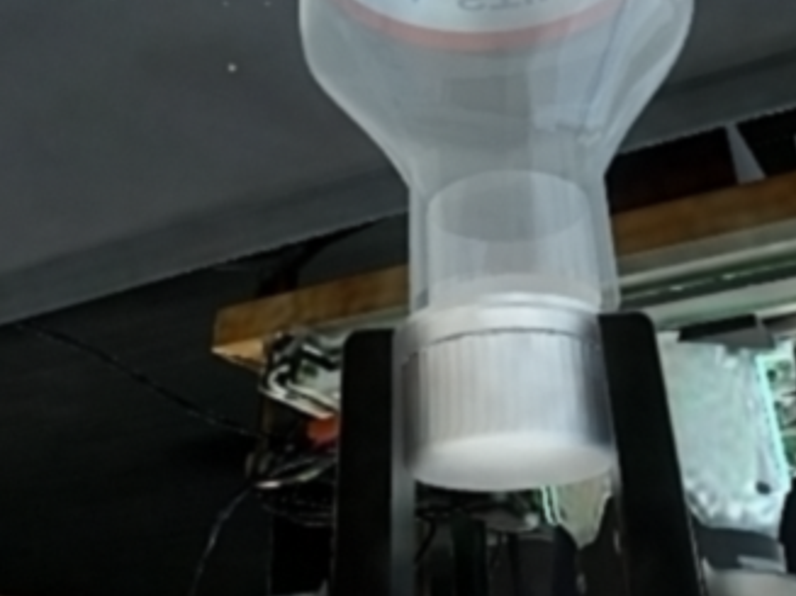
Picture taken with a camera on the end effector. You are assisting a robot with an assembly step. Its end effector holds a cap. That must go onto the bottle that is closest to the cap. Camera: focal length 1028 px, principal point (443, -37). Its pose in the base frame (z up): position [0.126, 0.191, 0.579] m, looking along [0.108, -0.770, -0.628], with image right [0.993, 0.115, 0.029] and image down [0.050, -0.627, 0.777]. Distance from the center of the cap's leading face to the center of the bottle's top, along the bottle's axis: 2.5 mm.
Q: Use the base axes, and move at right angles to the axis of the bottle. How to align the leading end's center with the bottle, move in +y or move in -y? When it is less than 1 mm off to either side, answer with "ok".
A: ok
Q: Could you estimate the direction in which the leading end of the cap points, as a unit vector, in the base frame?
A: [-0.01, 0.02, -1.00]
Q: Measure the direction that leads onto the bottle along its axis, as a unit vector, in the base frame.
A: [0.00, 0.00, -1.00]
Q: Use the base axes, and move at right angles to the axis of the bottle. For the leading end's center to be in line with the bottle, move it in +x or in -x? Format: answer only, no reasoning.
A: +x
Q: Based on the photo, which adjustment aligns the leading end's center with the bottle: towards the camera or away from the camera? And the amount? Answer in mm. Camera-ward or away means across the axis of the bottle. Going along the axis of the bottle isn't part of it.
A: Towards, 0.1 mm
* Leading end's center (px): (501, 328)
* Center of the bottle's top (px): (514, 307)
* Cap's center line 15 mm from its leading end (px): (510, 456)
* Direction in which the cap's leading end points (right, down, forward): [-0.03, -0.79, 0.61]
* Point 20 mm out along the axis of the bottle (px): (527, 477)
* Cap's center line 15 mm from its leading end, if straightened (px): (510, 455)
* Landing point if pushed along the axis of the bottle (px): (500, 308)
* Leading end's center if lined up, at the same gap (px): (516, 327)
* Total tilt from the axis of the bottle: 1°
